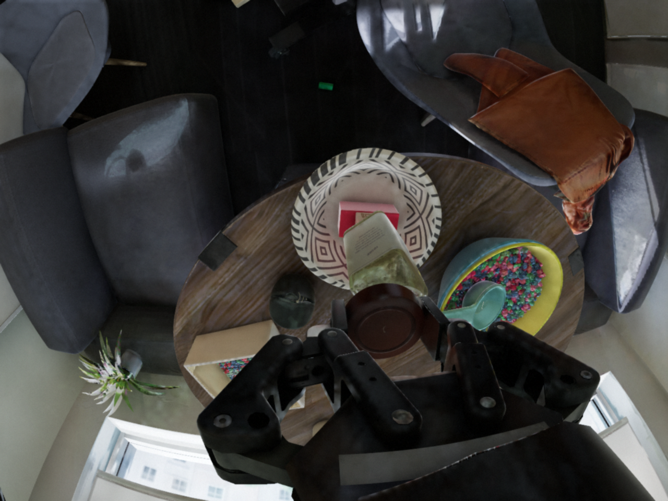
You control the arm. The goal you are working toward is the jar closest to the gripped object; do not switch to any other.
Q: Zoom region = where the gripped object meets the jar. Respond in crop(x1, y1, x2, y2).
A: crop(280, 220, 440, 380)
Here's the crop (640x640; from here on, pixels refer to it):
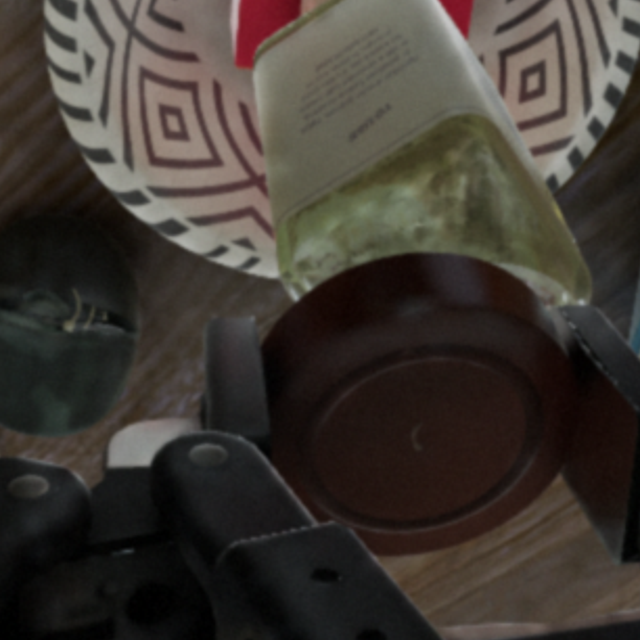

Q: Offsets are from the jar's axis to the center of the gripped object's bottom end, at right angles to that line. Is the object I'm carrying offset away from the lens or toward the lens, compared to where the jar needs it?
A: It's offset toward the lens.

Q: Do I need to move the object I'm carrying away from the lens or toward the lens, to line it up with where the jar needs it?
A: I need to move it away from the lens.

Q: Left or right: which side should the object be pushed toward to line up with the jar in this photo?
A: right

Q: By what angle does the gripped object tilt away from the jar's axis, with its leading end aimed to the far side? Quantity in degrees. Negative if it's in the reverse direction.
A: +0.6

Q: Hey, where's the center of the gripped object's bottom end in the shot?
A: (406, 385)

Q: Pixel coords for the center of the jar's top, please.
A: (467, 366)

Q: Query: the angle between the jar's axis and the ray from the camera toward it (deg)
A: 42.0°

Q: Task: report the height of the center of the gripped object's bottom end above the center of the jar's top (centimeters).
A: 1.06 cm

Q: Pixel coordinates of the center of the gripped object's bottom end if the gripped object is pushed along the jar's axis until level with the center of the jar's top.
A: (394, 338)

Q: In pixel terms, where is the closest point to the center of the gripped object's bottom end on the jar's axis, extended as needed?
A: (482, 412)

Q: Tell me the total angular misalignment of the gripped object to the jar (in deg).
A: 1.1°
